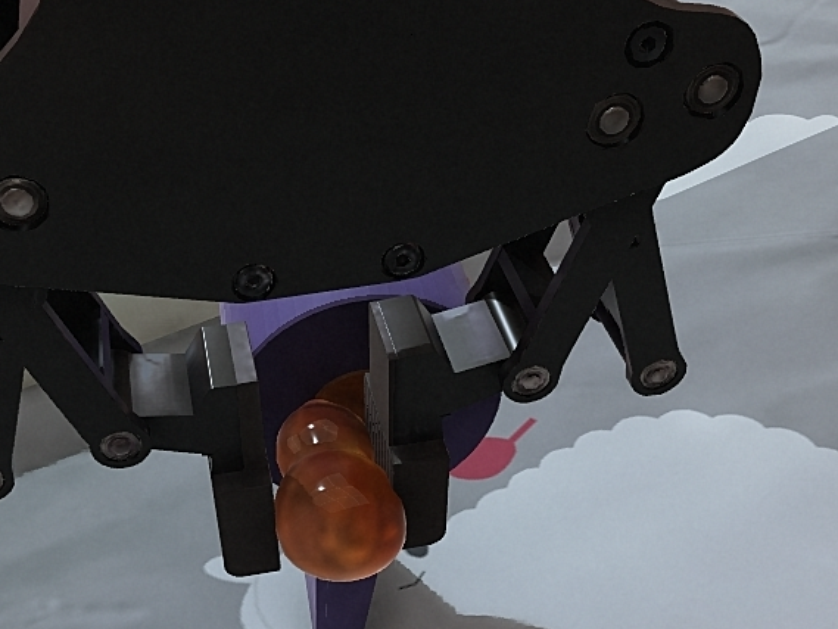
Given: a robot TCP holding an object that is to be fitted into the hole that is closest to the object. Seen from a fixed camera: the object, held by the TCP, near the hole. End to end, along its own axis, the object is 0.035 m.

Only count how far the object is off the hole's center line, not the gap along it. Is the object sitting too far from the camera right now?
No
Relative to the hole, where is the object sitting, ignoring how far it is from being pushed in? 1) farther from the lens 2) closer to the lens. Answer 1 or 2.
2
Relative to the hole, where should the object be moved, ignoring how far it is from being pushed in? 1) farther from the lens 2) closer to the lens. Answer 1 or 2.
1
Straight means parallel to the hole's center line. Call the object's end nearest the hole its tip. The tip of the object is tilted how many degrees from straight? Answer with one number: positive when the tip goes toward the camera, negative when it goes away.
-8°
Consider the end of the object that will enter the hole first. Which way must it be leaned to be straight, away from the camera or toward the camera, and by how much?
Toward the camera, 8°
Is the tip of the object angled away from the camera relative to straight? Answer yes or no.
yes
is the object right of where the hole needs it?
no
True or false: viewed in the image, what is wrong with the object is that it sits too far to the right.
False
